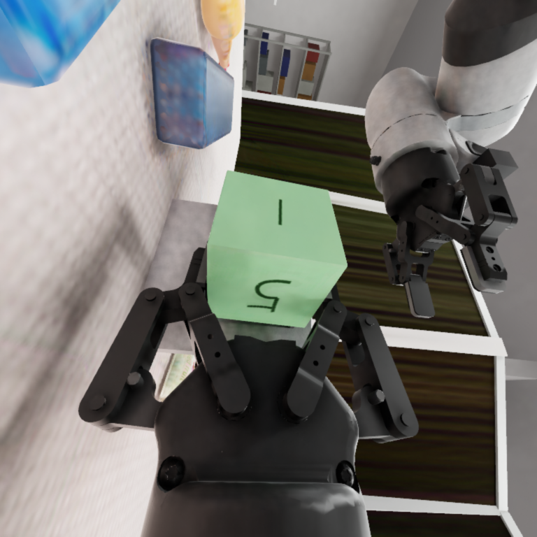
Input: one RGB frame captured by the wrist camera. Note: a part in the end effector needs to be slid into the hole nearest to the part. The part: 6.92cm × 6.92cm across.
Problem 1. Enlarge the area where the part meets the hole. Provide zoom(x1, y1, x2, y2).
zoom(120, 170, 350, 400)
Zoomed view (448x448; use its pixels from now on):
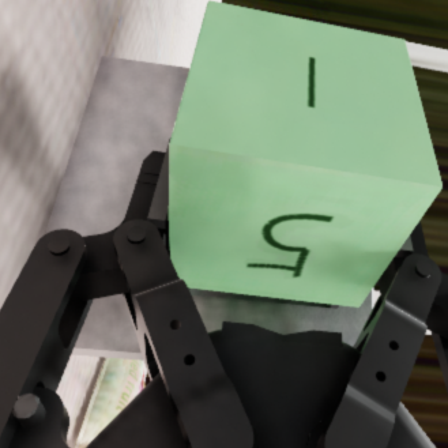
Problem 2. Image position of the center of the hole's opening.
(258, 218)
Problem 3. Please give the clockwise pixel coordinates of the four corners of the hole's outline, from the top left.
(188, 139), (340, 158), (338, 308), (159, 292)
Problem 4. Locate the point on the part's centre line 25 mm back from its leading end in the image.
(282, 179)
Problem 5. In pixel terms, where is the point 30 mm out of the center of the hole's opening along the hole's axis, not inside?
(265, 186)
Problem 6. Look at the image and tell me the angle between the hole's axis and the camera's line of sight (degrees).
24
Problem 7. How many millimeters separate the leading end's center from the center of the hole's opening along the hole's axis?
11 mm
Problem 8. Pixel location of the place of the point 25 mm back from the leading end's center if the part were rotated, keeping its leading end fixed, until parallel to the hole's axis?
(277, 192)
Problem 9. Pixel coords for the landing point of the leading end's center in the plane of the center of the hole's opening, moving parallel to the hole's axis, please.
(268, 229)
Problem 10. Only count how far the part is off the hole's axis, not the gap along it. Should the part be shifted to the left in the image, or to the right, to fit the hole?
It should be shifted to the left.
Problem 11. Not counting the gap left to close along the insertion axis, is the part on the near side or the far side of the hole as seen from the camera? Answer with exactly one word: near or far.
near
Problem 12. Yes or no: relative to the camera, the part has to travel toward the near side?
No
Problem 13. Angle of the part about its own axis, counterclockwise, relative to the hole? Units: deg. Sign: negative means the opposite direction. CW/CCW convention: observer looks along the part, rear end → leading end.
0
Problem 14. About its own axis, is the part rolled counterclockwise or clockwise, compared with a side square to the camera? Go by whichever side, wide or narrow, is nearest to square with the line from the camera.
counterclockwise
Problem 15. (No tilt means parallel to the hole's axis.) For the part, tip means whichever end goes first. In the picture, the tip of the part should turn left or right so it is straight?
right
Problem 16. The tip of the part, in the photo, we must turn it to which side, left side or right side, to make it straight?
right
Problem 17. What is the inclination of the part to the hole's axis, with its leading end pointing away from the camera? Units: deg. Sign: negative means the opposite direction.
-14
